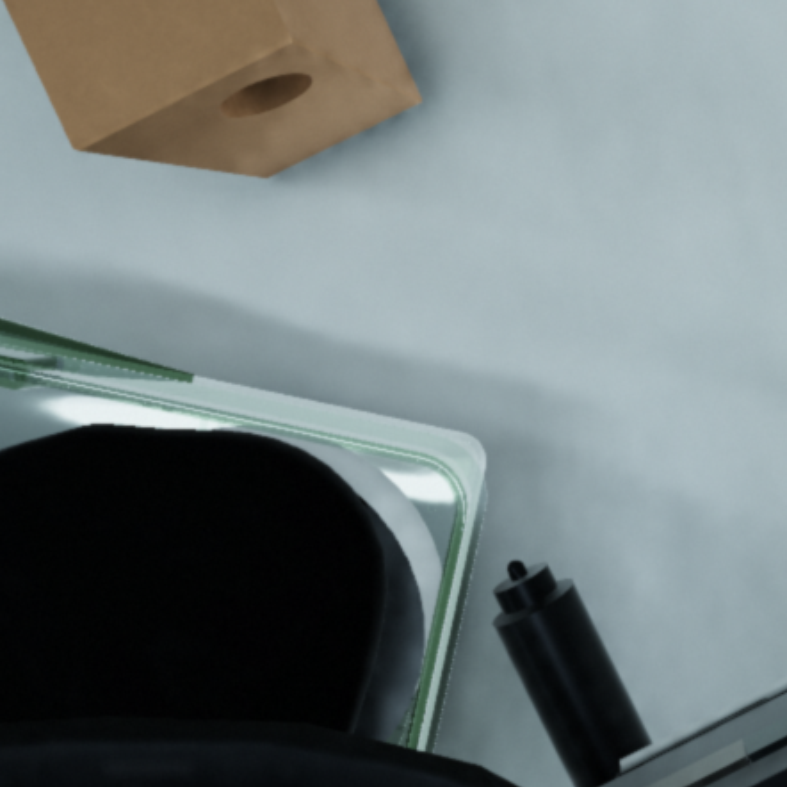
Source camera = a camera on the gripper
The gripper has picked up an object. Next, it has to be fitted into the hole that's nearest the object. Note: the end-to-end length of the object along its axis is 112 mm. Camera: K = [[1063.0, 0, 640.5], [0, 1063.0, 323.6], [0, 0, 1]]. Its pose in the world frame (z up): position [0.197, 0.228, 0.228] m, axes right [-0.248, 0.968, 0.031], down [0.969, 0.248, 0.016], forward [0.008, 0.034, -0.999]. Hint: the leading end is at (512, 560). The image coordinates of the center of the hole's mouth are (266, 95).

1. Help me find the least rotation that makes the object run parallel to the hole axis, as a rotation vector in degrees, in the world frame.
[0, 0, -1]

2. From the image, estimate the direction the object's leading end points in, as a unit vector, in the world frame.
[-0.76, -0.65, -0.01]

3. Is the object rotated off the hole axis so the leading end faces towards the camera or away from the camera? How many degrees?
1° away

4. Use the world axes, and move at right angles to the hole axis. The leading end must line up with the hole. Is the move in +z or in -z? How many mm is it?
4 mm -z

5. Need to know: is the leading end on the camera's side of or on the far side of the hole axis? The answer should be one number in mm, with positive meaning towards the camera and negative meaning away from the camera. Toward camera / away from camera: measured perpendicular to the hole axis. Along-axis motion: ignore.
5

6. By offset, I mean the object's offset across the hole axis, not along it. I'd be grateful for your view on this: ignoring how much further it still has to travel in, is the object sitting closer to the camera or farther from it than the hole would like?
closer

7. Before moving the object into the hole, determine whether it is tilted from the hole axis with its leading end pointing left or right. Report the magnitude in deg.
1° left
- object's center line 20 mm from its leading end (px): (573, 684)
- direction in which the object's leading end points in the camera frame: [-0.44, -0.90, -0.02]
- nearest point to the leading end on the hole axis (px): (485, 567)
